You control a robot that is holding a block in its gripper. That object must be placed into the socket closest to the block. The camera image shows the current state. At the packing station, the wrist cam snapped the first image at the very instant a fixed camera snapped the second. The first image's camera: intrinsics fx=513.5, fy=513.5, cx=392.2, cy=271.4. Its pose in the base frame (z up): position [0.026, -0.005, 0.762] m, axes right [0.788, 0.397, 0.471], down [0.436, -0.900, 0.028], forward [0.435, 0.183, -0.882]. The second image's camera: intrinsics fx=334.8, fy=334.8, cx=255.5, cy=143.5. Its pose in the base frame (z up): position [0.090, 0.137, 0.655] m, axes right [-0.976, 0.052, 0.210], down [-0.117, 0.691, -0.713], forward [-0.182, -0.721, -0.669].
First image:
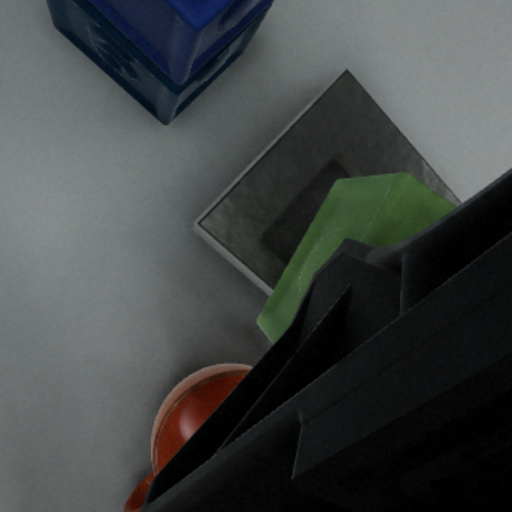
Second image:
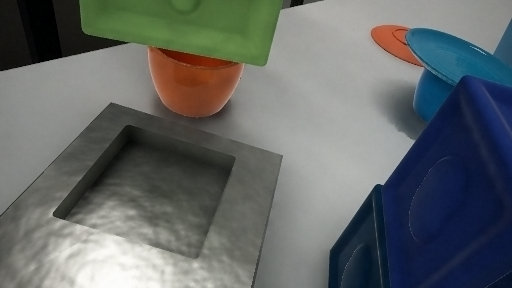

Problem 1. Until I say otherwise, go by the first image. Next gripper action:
Tilt the block's tail end 6 deg toward the top of the picture and 4 deg further from the camera, pivoting on its leading end. Turn it 13 deg clockwise, as seen from its tail end. Shift the block 20 mm toward the top of the picture and 17 mm further from the camera. Then push it straight in.
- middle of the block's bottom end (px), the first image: (362, 285)
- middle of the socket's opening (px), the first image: (342, 235)
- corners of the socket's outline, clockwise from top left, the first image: (338, 149), (415, 232), (346, 320), (257, 239)
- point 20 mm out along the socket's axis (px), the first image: (360, 233)
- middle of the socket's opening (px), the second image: (157, 182)
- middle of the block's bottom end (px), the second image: (188, 25)
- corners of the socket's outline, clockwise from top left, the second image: (127, 123), (236, 157), (197, 261), (50, 215)
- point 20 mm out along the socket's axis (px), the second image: (157, 148)
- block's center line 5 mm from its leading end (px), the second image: (189, 11)
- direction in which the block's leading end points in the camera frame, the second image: [-0.21, 0.79, 0.57]
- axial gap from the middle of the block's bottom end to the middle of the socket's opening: 59 mm
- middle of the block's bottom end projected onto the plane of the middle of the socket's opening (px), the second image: (179, 142)
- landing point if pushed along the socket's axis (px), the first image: (307, 278)
